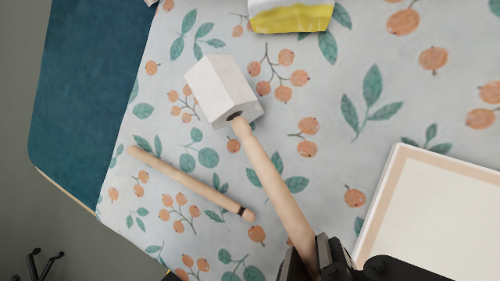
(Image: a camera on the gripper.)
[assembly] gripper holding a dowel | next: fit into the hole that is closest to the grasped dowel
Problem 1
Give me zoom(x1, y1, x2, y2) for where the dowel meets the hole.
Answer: zoom(180, 60, 280, 160)
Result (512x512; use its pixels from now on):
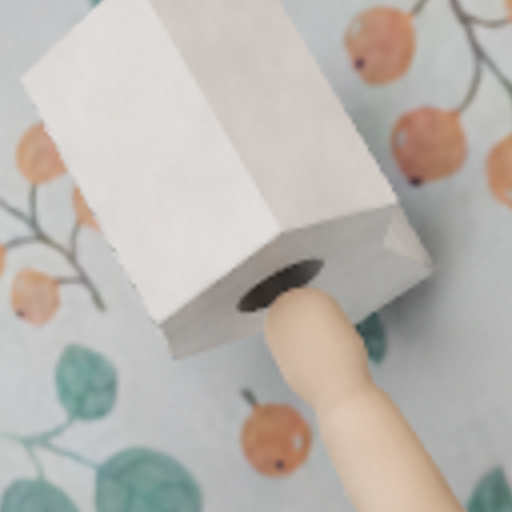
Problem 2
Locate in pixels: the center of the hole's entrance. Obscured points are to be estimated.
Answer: x=280, y=286
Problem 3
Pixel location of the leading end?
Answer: x=287, y=296
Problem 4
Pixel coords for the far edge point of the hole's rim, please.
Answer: x=287, y=297
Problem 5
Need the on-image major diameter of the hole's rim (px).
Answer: 99
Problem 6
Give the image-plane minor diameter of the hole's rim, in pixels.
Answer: 28
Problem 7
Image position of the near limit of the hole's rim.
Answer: x=273, y=273
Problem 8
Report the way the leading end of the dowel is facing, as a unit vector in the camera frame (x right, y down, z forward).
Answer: [-0.46, -0.81, 0.37]
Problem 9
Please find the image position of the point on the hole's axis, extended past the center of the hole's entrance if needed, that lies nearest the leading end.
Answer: x=292, y=307
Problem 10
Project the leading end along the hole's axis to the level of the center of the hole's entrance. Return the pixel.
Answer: x=275, y=274
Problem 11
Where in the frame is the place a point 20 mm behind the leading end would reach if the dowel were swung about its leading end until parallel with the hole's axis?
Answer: x=342, y=391
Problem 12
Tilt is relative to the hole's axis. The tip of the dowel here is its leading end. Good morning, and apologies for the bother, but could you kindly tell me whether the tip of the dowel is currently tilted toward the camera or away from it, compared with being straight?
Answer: Away
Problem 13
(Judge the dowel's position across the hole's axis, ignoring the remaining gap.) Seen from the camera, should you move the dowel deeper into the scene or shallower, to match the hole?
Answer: Deeper
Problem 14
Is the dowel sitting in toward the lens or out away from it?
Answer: in
